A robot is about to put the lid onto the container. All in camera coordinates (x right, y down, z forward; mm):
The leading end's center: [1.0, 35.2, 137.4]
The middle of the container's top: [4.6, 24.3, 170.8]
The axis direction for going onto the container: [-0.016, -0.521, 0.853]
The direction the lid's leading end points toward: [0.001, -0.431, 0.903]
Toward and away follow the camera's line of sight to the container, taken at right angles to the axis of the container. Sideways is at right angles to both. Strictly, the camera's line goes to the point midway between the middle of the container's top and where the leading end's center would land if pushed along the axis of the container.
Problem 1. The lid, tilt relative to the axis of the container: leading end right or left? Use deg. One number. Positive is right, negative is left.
+1

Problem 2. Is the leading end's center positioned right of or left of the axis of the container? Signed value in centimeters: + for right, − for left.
-0.38

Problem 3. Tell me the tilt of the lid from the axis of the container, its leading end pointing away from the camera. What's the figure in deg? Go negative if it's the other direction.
+6

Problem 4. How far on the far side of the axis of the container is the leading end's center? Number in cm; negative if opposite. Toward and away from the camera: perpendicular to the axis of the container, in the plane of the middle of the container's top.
-0.83
